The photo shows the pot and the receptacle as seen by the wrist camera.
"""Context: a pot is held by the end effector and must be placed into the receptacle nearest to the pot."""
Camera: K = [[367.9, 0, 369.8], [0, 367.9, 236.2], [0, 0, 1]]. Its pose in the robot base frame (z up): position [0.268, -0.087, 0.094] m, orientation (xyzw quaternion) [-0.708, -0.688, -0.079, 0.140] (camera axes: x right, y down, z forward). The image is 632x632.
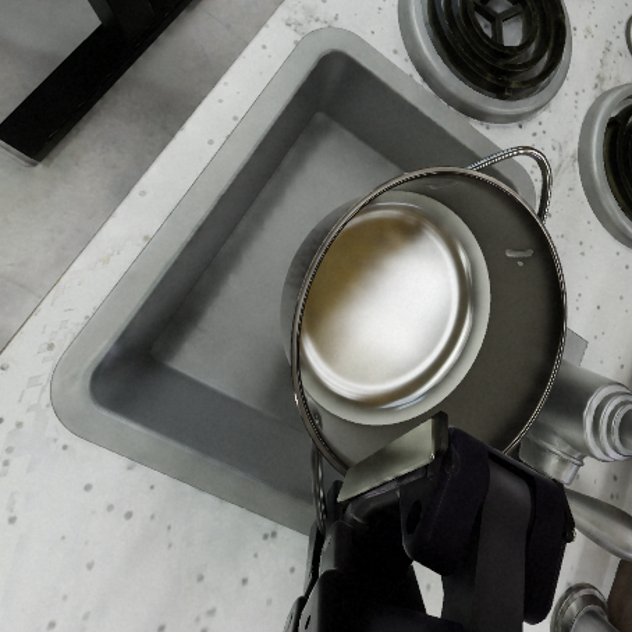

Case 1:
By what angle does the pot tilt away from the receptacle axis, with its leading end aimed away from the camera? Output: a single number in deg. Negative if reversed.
-7
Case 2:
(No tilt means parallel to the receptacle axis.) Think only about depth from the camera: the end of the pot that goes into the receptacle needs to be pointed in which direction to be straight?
Away from the camera
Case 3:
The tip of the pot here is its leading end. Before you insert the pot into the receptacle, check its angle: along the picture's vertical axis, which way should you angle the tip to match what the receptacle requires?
Down
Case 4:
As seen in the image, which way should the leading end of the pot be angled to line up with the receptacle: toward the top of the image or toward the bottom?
bottom
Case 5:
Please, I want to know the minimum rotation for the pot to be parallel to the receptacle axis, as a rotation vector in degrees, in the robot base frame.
[6, -7, 0]
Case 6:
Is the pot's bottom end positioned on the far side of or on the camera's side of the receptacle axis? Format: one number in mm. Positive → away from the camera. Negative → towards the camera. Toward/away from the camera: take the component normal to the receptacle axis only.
21
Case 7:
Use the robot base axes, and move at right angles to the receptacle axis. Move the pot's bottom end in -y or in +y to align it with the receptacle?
-y
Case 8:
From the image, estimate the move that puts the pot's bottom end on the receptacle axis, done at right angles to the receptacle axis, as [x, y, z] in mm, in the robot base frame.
[-16.5, -18.3, 0.0]
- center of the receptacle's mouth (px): (346, 273)
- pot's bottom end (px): (385, 302)
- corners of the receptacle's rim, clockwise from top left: (332, 41), (525, 191), (361, 529), (72, 397)
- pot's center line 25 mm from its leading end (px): (408, 311)
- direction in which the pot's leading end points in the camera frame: [-0.40, -0.02, 0.91]
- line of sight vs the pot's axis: 28°
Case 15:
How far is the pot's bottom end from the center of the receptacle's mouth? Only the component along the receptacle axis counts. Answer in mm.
Unclear from nearly end-on: probably 0 to 20 mm. A side view would settle it.
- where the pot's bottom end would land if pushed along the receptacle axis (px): (378, 300)
